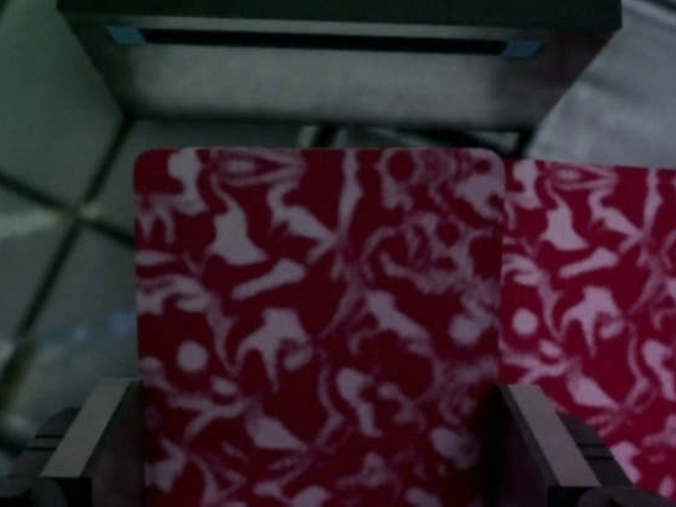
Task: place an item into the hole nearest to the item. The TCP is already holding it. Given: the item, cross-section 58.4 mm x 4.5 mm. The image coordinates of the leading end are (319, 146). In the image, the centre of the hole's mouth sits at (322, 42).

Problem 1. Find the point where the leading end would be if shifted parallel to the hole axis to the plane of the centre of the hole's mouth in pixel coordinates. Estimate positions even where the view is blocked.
(323, 36)

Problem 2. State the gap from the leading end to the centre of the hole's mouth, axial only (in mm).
18 mm

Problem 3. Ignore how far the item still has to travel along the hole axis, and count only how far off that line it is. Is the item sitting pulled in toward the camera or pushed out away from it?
Pulled in toward the camera, 2 mm.

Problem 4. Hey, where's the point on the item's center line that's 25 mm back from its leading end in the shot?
(318, 301)

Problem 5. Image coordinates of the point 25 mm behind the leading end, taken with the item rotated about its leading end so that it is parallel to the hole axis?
(313, 304)

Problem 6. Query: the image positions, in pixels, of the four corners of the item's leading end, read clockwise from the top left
(138, 146), (143, 144), (491, 146), (497, 149)

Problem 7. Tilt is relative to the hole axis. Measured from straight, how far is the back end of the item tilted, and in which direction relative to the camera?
20.1°, away from the camera

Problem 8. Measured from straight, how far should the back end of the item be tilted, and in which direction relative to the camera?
20.1°, toward the camera

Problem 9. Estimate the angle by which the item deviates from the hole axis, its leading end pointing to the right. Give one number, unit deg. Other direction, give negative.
-1.6

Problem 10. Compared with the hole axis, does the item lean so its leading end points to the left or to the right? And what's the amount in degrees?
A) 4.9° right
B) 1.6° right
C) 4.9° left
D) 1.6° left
D

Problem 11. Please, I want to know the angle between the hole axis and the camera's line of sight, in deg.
67.9°

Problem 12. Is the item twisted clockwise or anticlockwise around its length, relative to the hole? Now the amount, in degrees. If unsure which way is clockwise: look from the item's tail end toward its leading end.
anticlockwise, 0.3°

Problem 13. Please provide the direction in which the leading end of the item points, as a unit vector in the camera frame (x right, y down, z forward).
[0.00, -0.99, -0.15]
